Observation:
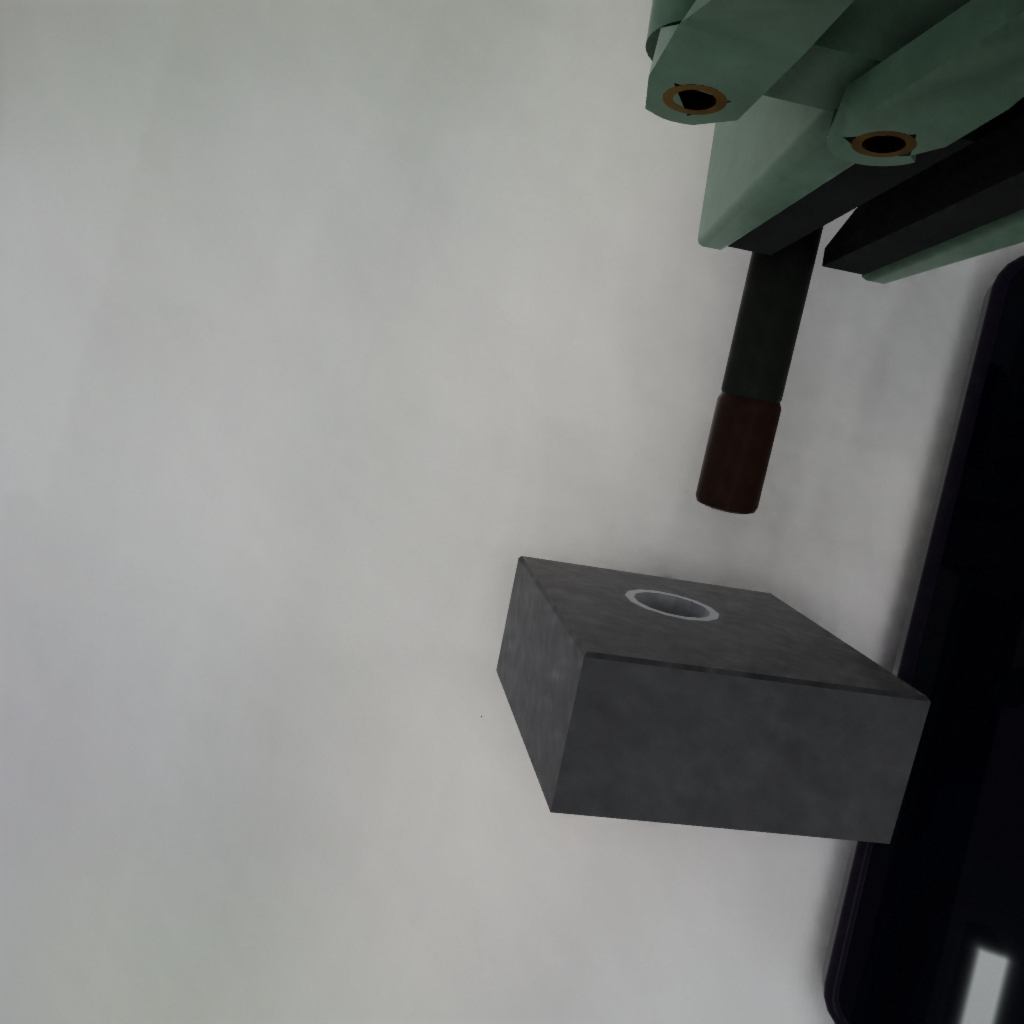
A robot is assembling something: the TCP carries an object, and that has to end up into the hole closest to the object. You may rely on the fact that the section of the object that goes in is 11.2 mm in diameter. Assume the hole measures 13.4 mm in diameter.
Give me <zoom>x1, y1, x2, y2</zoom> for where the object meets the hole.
<zoom>500, 280, 890, 670</zoom>
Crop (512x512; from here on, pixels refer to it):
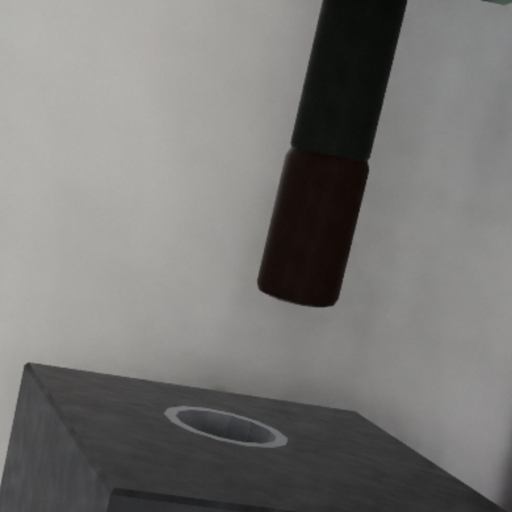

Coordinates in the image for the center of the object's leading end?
[295, 299]

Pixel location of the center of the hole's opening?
[225, 426]

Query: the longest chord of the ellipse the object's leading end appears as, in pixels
83

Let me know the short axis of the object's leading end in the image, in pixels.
12

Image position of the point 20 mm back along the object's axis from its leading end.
[329, 153]

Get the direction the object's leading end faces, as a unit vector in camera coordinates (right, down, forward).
[-0.18, 0.96, 0.19]

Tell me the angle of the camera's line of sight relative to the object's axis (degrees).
81.9

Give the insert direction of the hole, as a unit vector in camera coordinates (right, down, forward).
[-0.19, 0.97, 0.17]

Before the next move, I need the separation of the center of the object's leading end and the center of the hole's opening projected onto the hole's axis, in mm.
17.3

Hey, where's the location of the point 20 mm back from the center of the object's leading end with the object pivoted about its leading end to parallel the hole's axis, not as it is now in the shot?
[329, 153]

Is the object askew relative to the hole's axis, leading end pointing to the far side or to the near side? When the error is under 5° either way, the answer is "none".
none

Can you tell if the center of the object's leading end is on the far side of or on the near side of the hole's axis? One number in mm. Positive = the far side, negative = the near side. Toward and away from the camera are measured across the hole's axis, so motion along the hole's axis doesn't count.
8.5
